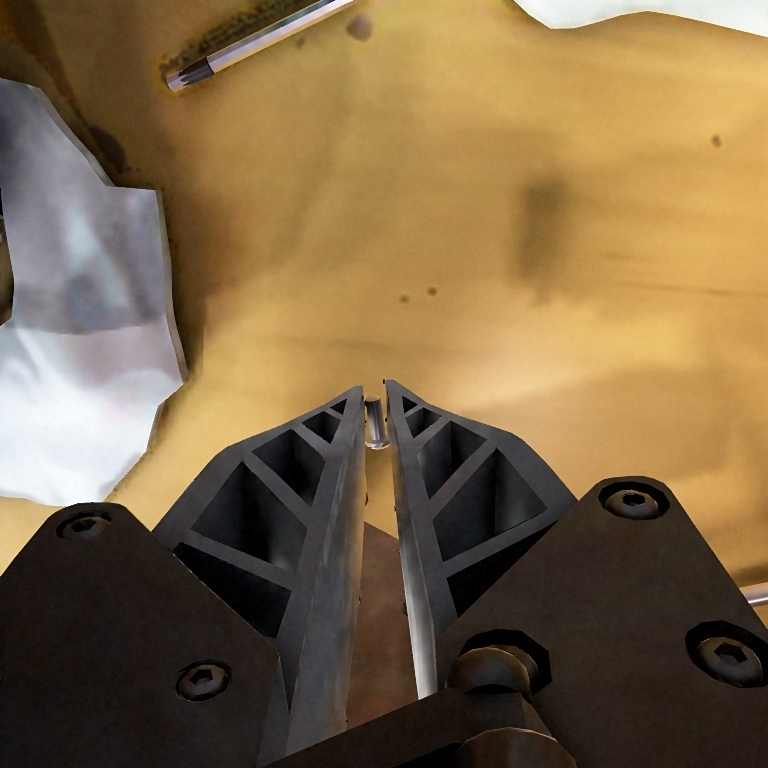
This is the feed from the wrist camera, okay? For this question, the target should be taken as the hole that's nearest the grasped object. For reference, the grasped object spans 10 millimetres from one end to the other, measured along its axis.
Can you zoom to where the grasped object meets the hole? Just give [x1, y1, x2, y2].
[230, 360, 580, 710]
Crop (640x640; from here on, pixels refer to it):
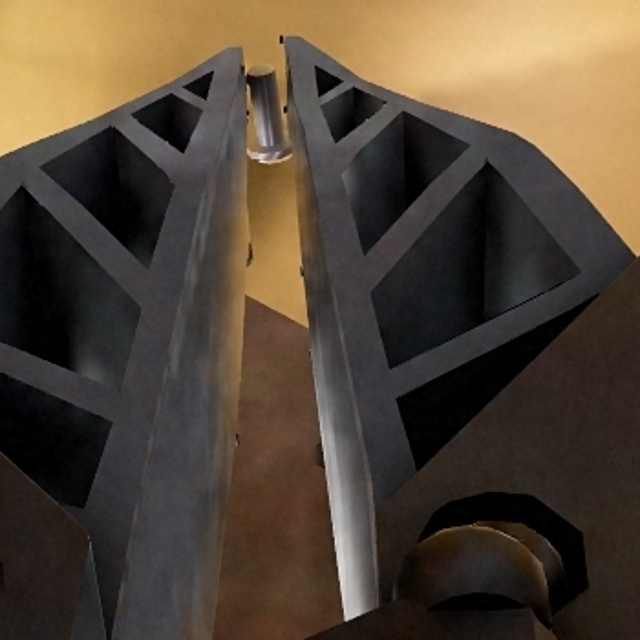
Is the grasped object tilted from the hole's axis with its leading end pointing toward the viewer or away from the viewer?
Away
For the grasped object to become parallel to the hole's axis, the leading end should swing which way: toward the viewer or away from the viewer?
Toward
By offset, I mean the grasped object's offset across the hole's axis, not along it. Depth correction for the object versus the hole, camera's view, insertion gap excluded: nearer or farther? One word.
nearer
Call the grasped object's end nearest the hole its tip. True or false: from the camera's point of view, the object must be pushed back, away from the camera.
False
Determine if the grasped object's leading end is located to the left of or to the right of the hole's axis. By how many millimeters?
3 mm left
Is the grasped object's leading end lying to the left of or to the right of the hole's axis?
Left
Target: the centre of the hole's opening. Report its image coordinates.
(343, 452)
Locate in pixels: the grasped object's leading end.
(274, 157)
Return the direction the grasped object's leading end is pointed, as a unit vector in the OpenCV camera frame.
[0.14, 0.93, 0.35]
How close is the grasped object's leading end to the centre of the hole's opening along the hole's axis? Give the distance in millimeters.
28 mm
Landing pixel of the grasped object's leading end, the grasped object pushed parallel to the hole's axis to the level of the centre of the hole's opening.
(309, 403)
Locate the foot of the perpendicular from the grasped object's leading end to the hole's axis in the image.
(308, 188)
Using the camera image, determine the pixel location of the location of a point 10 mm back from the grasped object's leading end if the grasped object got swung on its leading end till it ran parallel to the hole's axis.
(261, 61)
